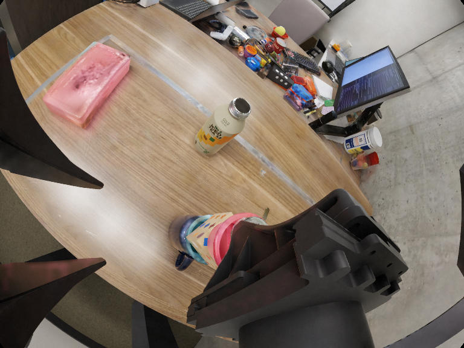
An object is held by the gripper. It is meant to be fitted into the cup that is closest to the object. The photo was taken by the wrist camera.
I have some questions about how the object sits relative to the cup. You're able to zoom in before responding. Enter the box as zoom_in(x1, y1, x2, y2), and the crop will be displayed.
zoom_in(120, 160, 290, 330)
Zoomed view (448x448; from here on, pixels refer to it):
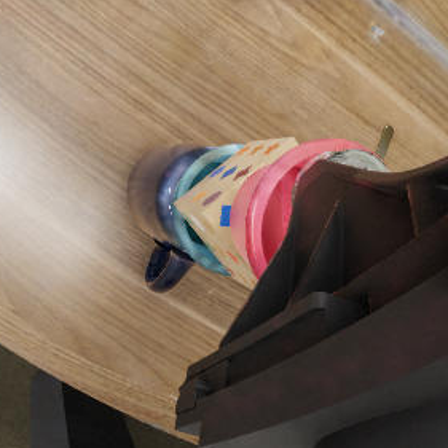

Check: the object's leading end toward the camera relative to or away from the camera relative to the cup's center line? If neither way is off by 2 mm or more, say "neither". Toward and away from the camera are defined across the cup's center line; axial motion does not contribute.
Toward

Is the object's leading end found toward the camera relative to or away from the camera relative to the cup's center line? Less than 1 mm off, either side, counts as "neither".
Toward

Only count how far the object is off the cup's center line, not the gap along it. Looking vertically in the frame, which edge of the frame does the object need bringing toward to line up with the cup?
The bottom edge

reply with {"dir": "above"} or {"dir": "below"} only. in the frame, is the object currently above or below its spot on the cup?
{"dir": "above"}
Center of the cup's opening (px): (334, 229)
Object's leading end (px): (333, 199)
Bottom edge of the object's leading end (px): (325, 248)
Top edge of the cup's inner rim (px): (346, 153)
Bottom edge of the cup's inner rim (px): (321, 304)
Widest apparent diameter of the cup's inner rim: 153 px
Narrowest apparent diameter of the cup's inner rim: 134 px
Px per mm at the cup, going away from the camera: 2.2
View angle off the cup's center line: 31 deg
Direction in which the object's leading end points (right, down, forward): [-0.45, 0.22, 0.87]
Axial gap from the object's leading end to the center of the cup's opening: 4.0 mm
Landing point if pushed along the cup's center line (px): (328, 199)
